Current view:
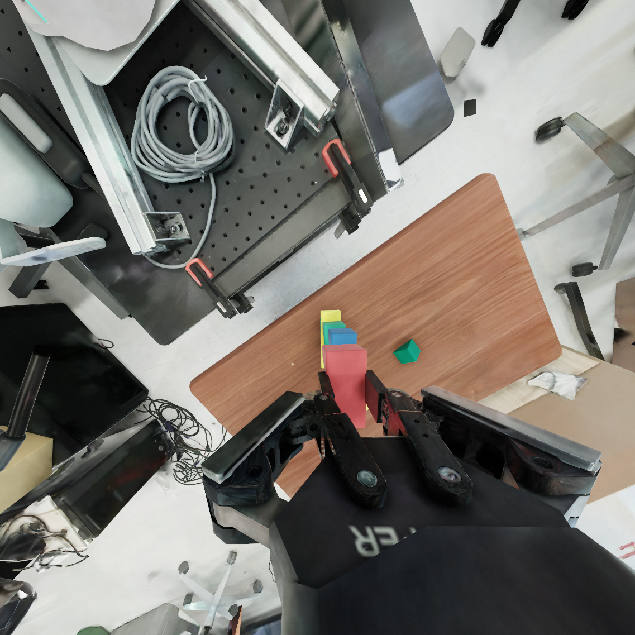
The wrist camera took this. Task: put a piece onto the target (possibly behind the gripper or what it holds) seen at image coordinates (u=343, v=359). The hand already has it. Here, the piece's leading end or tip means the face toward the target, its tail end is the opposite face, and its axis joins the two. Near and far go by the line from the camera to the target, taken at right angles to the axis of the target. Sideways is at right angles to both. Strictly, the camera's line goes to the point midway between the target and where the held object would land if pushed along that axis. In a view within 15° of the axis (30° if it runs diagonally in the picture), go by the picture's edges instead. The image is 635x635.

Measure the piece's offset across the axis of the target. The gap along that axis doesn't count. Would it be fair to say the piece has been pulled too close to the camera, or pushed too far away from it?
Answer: pulled
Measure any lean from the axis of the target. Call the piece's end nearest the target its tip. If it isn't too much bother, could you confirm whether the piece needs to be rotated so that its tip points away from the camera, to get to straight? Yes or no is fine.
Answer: No
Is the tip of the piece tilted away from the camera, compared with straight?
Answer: Yes
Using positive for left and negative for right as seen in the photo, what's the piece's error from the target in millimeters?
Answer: +11.3 mm
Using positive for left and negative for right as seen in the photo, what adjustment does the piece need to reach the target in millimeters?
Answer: -11.3 mm
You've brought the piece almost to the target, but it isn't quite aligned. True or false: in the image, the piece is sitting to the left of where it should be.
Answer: True
